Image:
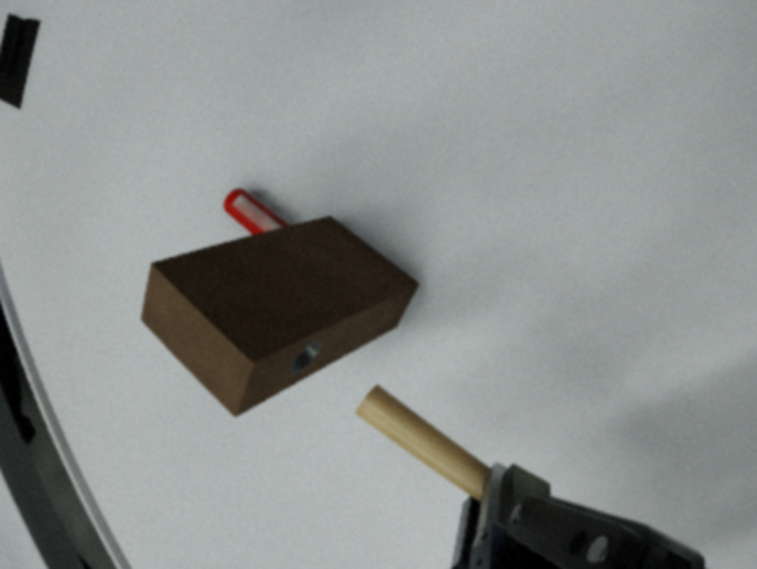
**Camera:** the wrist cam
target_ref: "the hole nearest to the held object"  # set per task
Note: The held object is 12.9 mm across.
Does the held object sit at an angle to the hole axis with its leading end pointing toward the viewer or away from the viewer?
toward

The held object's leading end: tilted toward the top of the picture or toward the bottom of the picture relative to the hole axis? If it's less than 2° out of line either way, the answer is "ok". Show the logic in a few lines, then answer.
Leading end at [366, 399]
30 mm back along its center line: [437, 450]
If it were straight, that would be at [433, 454]
The difference has a component of 5.4 px toward the top of the picture
At about 2.94 px/mm, that's 5.4 / 2.94 = 1.8 mm
Its back end leans asin(1.8 / 30) = 3° that way, so its leading end points toward the bottom of the picture
=> down

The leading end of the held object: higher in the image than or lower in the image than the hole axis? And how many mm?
3.1 mm higher

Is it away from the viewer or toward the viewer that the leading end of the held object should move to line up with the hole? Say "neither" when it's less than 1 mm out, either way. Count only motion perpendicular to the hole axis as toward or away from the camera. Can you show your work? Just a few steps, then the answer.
Leading end at [366, 399], hole at [305, 357]
Gap along the axis ≈ 29.9 mm
Pushed straight in, it lands at [305, 346]
Its miss has a component of 7.5 px toward the viewer
Scale that way ≈ 1.01 px/mm
Offset = 7.5 / 1.01 = 7.4 mm
=> away

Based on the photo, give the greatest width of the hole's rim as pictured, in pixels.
36

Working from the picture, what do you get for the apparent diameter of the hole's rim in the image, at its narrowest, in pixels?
13

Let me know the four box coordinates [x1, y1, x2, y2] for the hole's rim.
[292, 343, 318, 372]

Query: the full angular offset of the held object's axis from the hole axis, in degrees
7
